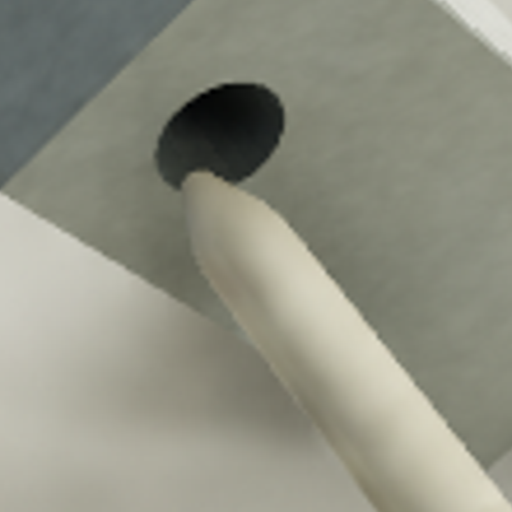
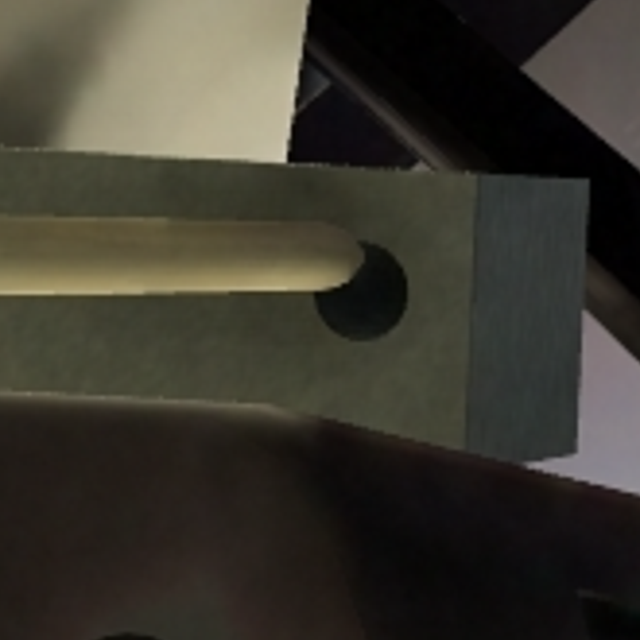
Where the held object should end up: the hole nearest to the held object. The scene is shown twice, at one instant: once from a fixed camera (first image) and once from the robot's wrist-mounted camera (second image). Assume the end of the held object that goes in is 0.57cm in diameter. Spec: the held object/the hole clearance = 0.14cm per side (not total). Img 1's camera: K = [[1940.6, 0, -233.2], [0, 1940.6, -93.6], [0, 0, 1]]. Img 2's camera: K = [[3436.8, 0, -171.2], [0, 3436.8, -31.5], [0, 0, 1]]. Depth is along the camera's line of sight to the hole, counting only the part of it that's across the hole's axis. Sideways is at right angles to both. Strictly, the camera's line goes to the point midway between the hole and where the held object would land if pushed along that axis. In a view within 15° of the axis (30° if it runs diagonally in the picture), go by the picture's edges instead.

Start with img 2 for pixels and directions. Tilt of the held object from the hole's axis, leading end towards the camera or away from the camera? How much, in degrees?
towards, 8 deg
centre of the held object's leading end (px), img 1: (195, 182)
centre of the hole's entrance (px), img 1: (220, 138)
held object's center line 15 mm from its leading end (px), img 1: (337, 370)
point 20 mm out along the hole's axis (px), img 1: (394, 379)
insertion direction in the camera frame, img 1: [-0.26, -0.53, 0.81]
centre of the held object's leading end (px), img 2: (354, 256)
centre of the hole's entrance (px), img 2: (360, 291)
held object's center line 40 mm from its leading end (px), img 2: (107, 255)
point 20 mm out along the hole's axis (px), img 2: (275, 294)
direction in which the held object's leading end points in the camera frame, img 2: [0.59, 0.07, 0.80]
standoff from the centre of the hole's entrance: 0.7 mm
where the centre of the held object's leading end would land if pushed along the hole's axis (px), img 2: (356, 256)
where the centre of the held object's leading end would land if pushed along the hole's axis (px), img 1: (190, 175)
